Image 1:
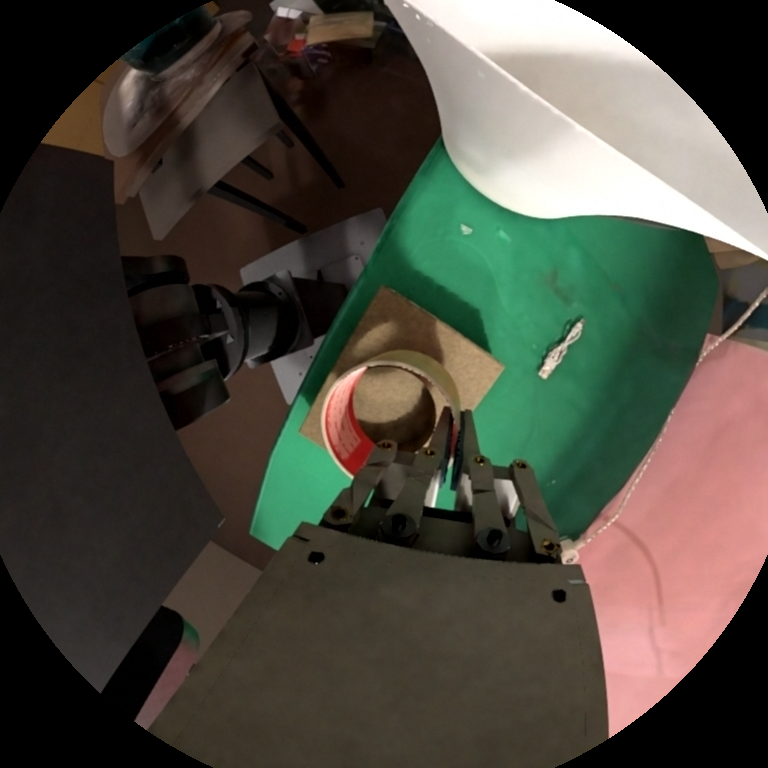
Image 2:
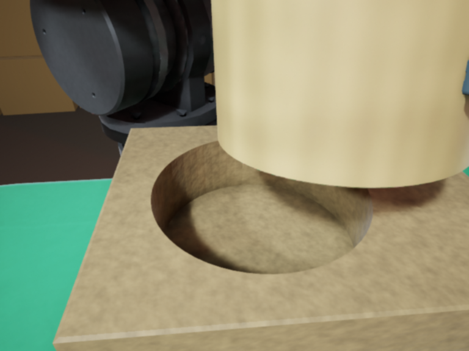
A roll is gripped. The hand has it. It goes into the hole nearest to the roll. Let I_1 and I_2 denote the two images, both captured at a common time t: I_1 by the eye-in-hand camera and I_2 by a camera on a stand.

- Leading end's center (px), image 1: [403, 406]
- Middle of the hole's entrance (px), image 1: [385, 416]
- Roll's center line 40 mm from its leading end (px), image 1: [390, 427]
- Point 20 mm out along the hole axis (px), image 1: [382, 427]
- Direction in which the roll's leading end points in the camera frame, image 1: [0.25, -0.22, 0.94]
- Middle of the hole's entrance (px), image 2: [260, 187]
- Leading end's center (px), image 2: [334, 134]
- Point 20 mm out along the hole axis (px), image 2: [262, 142]
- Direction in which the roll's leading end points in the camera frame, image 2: [0.02, 0.90, 0.44]
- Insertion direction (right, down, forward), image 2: [-0.01, 0.82, 0.57]
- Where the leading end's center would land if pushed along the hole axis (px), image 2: [323, 189]
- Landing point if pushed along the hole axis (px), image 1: [404, 395]
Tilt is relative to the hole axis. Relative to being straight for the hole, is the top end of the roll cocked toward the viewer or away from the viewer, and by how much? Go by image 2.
Away from the viewer, 8°
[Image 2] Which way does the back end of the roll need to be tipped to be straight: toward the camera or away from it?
The back end needs to be tipped toward the camera.
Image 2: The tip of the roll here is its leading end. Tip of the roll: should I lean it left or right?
Left.
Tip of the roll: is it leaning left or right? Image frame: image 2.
Right.
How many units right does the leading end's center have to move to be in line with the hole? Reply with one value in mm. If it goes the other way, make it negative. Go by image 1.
-12
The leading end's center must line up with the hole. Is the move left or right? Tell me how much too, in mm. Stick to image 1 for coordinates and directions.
Left, 12 mm
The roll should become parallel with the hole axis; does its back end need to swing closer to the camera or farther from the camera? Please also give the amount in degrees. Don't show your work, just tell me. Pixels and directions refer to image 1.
Farther, 2°
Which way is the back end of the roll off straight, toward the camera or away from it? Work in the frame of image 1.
Toward the camera, by 2°.
